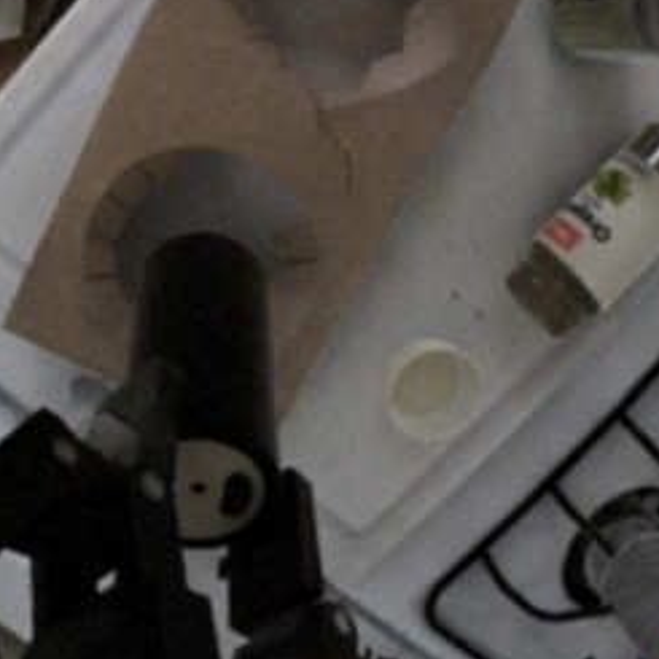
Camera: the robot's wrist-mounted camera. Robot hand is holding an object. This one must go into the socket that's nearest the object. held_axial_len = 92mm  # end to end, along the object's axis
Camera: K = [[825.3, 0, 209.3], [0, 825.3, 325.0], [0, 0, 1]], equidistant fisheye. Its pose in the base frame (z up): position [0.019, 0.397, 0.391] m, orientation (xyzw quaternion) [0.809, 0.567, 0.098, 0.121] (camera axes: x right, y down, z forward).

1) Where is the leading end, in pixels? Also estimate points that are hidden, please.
(203, 289)

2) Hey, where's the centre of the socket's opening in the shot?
(202, 266)

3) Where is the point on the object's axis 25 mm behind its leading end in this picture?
(201, 332)

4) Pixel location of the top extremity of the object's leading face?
(202, 229)

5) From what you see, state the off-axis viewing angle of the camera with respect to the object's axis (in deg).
29

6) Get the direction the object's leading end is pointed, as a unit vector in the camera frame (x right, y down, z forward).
[0.01, -0.52, 0.86]

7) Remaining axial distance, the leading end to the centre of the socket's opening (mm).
Unclear when looking along the axis: roughly 17 to 46 mm. A look from the side would help.

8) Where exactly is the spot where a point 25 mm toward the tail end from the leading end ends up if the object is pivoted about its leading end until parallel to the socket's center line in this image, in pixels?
(204, 313)

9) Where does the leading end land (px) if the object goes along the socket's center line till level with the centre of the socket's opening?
(202, 269)

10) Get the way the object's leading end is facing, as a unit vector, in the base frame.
[-0.21, 0.11, -0.97]

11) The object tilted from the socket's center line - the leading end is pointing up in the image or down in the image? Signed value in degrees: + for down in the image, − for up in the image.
-13

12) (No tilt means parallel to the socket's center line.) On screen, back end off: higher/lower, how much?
Lower, 13°

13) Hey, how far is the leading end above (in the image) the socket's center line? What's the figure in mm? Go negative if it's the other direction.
-1

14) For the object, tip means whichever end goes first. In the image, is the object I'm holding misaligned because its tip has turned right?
Yes

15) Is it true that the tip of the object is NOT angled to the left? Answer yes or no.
yes

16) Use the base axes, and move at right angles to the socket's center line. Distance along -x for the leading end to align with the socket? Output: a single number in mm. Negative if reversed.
1

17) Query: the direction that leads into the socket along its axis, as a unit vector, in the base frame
[0.00, 0.00, -1.00]
